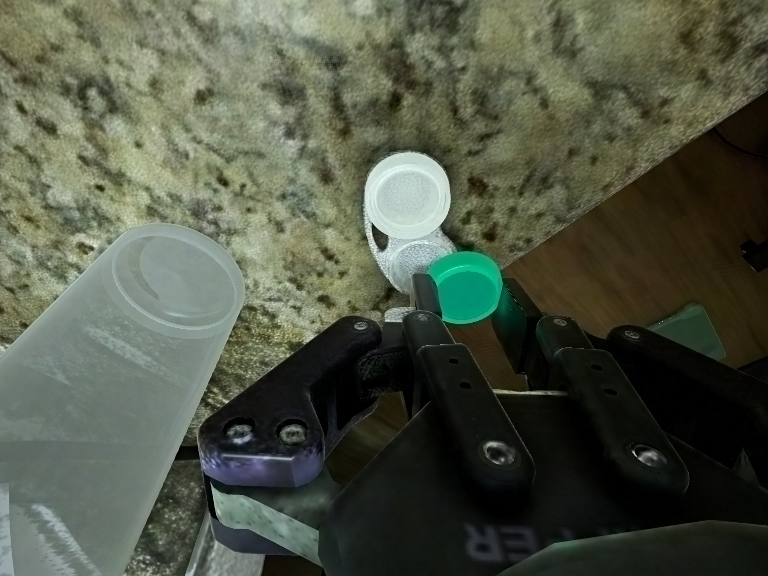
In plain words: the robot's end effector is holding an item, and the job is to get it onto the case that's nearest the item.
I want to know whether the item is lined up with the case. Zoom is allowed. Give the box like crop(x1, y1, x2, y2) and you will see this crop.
crop(340, 170, 610, 440)
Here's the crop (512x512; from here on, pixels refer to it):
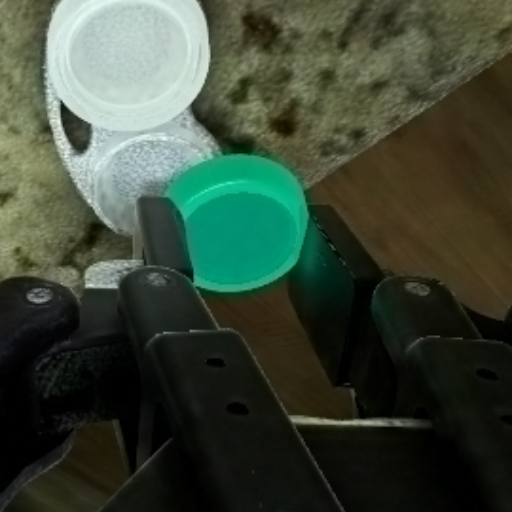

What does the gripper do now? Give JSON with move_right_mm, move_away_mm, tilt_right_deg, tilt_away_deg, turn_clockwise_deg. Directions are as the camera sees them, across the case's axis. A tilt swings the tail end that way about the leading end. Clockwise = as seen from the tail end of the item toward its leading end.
{"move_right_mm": -15.4, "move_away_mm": -6.5, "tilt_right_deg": 0, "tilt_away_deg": 0, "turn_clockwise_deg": 0}

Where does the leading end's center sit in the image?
x=230, y=214

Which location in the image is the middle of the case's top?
x=153, y=190

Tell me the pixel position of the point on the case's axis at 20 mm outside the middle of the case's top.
x=159, y=250

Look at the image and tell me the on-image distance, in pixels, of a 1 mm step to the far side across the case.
3.8

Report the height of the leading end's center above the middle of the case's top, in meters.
0.005

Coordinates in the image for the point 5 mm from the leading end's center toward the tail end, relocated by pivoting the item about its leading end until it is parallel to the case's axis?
x=234, y=229

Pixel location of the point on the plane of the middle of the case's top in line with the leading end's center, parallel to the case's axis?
x=227, y=201
